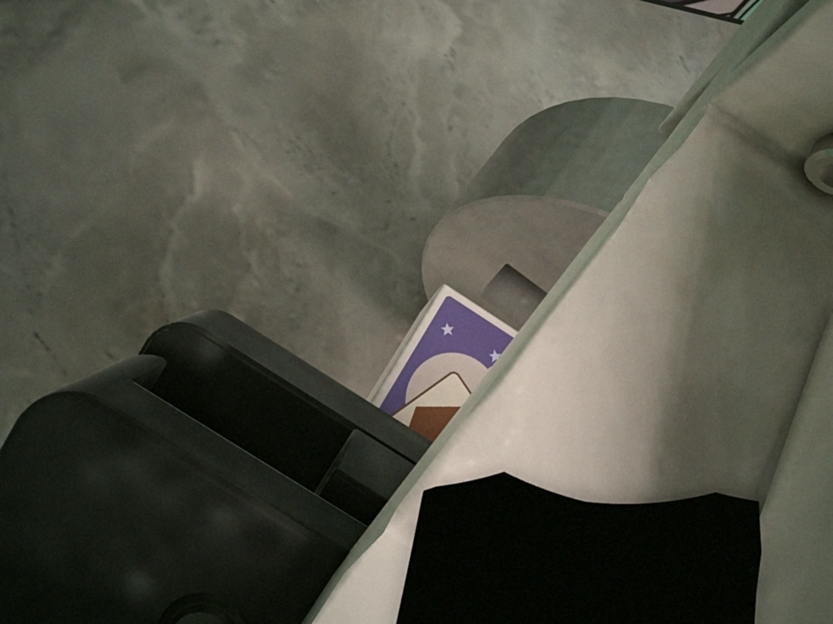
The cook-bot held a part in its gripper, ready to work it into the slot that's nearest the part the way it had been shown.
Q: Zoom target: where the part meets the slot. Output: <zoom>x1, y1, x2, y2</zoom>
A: <zoom>290, 0, 770, 480</zoom>
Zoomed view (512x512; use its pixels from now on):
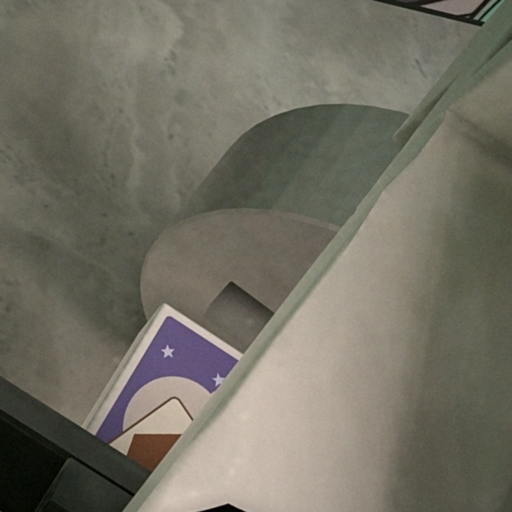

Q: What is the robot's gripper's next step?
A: Swing the part's tail end 4 degrees to the left, pivoting on its leading end. Shift the part 8.4 mm to the right and 10.9 mm away from the viewer. Then push it straight in.
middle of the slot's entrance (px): (308, 367)
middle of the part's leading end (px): (255, 384)
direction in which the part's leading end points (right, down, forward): [0.47, -0.75, 0.46]
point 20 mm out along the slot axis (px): (271, 430)
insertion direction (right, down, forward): [0.52, -0.70, 0.48]
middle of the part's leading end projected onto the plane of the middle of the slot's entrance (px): (290, 327)
